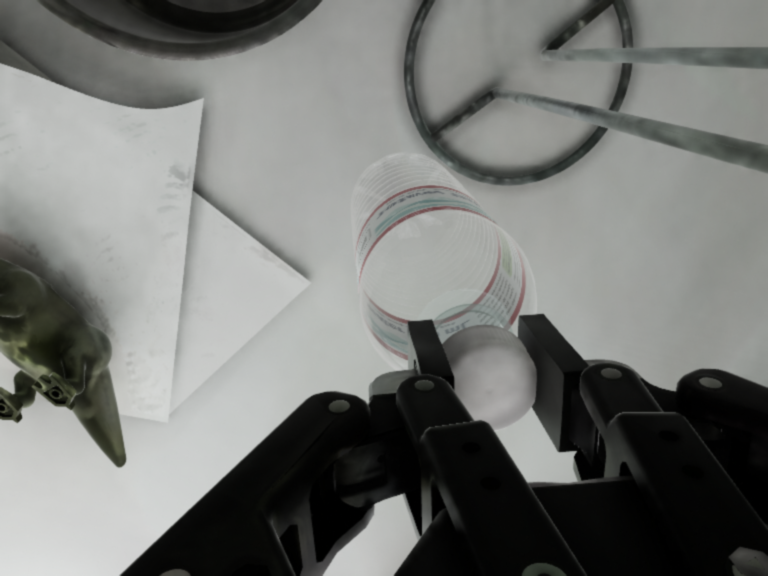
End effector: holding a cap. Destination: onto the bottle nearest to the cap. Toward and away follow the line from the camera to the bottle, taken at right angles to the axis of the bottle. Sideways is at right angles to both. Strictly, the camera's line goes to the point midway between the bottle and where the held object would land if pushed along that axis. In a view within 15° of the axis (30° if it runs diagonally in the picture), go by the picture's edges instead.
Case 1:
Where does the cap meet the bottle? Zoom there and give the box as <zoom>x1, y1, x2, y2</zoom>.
<zoom>400, 290, 580, 470</zoom>
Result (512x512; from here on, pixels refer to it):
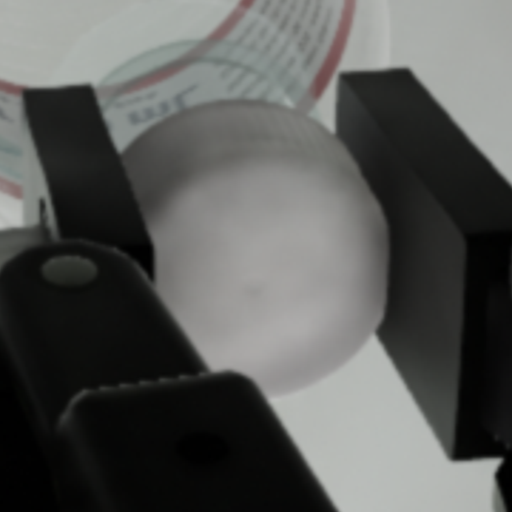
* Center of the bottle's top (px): (195, 166)
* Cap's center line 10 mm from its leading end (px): (251, 278)
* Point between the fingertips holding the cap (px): (211, 162)
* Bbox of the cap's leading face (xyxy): [89, 98, 366, 349]
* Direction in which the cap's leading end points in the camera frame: [-0.06, -0.34, 0.94]
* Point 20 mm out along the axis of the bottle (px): (241, 268)
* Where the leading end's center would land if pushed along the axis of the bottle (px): (199, 165)
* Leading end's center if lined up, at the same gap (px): (223, 229)
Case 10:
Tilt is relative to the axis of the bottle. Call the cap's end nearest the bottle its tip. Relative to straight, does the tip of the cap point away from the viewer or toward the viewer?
away
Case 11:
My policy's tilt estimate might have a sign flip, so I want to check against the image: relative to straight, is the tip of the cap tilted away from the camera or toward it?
The tip is tilted away from the camera.
